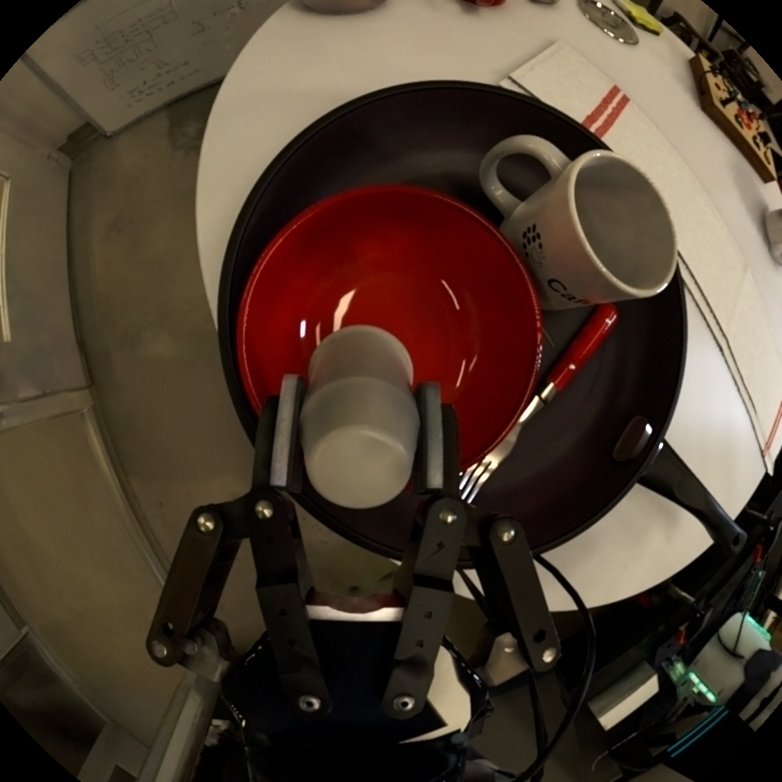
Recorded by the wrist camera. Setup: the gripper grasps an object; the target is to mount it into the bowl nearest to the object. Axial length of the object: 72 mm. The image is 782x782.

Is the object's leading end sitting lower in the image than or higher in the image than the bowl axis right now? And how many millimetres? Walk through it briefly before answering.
Leading end at [360, 374], bowl at [397, 335]
Gap along the axis ≈ 14.8 mm
Pushed straight in, it lands at [360, 372]
Its miss has a component of 36.3 px toward the bottom of the picture
Scale that way ≈ 2.04 px/mm
Offset = 36.3 / 2.04 = 17.8 mm
Answer: 17.8 mm lower
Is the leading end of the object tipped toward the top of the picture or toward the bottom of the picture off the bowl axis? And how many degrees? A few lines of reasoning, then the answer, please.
Leading end at [360, 374]
50 mm back along its center line: [359, 432]
If it were straight, that would be at [361, 387]
The difference has a component of 47.2 px toward the bottom of the picture
At about 3.19 px/mm, that's 47.2 / 3.19 = 14.8 mm
Its tail end leans asin(14.8 / 50) = 17° that way, so its leading end points toward the top of the picture
Answer: 17° up
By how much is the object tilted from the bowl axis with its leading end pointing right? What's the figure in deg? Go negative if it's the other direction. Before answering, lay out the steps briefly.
Leading end at [360, 374]
50 mm back along its center line: [359, 432]
If it were straight, that would be at [361, 387]
The difference has a component of 2.5 px left
At about 3.24 px/mm, that's 2.5 / 3.24 = 0.8 mm
Its tail end leans asin(0.8 / 50) = 1° that way, so its leading end points right
Answer: 1
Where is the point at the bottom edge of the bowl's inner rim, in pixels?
[397, 484]
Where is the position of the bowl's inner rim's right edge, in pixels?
[537, 339]
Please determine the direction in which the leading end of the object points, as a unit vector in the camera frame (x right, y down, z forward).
[-0.07, -0.41, 0.91]
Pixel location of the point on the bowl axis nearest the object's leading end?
[401, 334]
